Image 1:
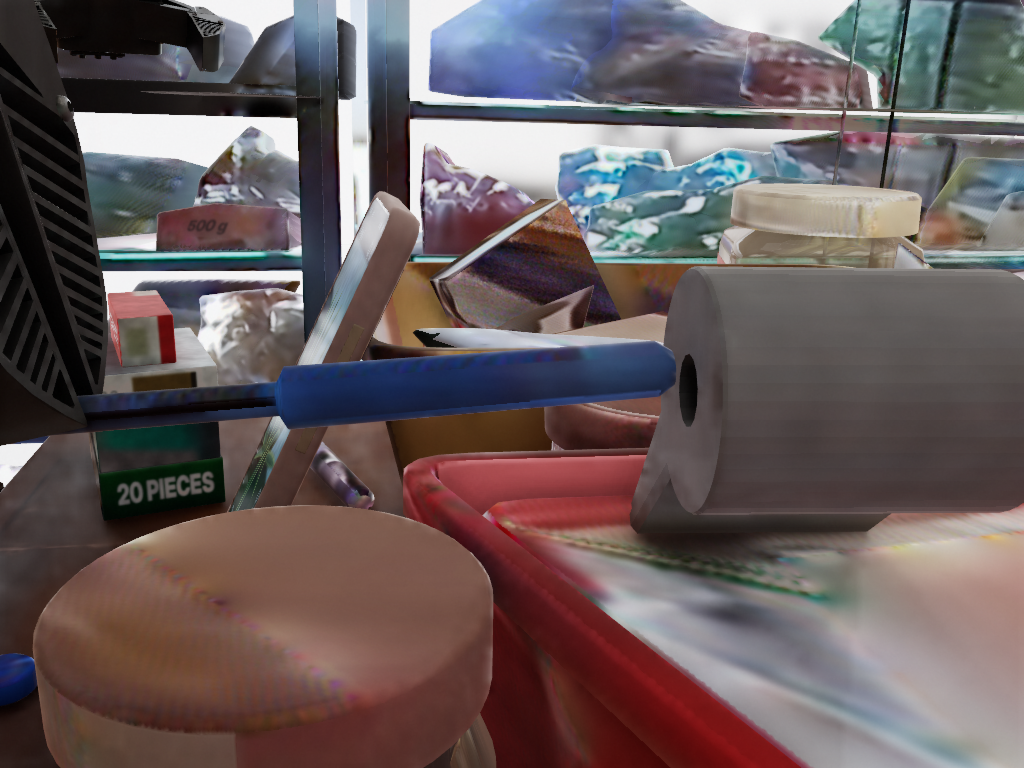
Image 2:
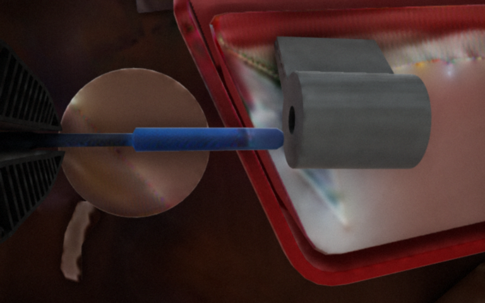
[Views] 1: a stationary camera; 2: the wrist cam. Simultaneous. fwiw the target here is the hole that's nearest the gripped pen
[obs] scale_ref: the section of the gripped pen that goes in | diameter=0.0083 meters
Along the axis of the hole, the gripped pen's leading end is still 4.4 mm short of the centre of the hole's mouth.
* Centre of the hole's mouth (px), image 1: [688, 390]
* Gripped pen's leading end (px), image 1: [672, 367]
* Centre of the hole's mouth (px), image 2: [291, 120]
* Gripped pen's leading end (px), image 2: [283, 138]
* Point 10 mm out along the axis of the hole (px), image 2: [265, 119]
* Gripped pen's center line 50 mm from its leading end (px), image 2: [145, 139]
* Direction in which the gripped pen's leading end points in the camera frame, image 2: [1.00, -0.01, 0.04]
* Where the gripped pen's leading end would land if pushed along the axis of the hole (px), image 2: [294, 138]
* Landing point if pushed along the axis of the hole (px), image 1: [703, 367]
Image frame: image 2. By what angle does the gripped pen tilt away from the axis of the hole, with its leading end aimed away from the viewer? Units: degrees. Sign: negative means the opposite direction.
-5
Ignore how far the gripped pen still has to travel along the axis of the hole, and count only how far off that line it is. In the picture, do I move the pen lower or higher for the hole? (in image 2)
Move it higher in the picture.
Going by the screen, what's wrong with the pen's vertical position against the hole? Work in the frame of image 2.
It's low
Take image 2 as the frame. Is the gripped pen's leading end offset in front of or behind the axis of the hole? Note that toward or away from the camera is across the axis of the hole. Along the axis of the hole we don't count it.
In front
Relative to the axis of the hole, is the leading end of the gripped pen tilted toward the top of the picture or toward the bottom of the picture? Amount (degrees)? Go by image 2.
Up, 1°
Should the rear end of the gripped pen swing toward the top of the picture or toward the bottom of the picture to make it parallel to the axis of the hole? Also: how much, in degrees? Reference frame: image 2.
Up, 1°
